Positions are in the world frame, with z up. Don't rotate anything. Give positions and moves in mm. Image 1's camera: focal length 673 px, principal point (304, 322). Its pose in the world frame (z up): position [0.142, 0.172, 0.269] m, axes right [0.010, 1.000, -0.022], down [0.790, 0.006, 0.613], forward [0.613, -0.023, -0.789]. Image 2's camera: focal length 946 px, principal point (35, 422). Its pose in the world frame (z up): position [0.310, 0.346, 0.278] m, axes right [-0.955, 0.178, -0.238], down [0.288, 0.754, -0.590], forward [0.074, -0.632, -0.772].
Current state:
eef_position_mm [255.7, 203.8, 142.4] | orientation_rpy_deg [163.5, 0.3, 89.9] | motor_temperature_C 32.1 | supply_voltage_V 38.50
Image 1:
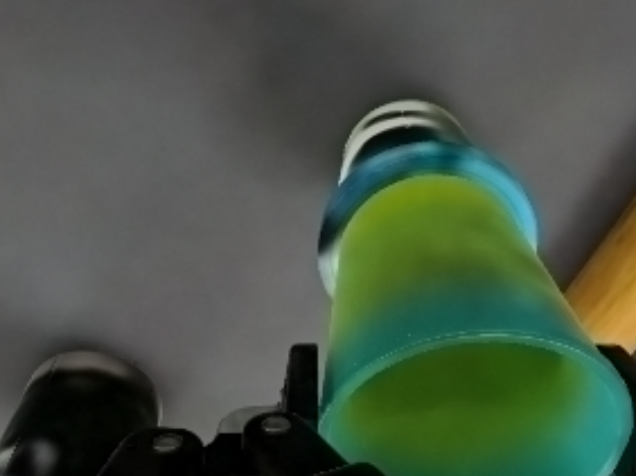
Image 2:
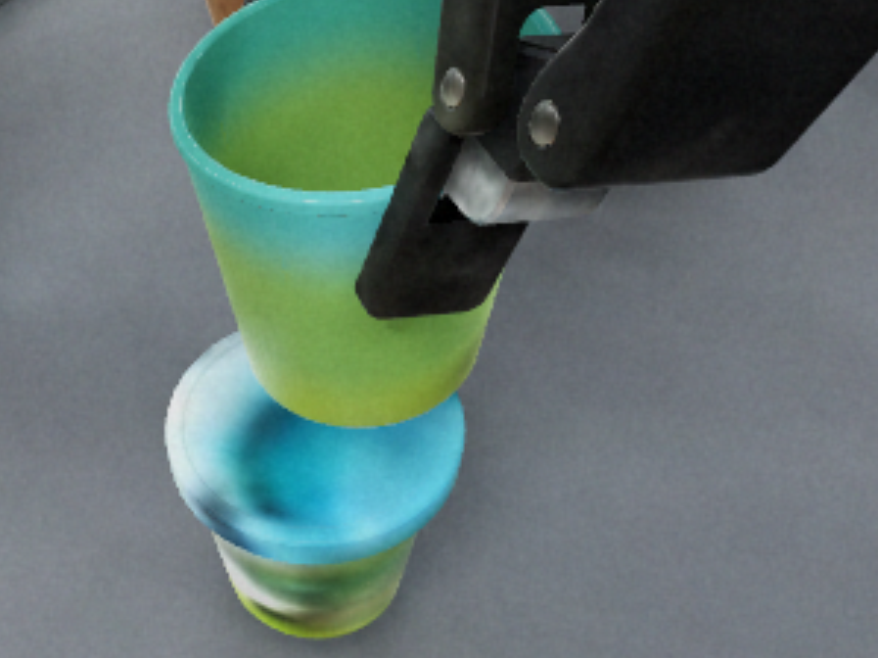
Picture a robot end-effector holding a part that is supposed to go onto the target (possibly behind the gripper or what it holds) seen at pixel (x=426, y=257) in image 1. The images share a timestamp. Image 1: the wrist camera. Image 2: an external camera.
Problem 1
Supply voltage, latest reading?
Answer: 38.50 V
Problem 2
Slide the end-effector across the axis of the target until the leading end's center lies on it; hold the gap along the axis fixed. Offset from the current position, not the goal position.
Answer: [13.9, 3.7, 0.0]
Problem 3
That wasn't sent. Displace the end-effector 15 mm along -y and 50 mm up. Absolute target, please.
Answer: [255.7, 188.8, 192.4]
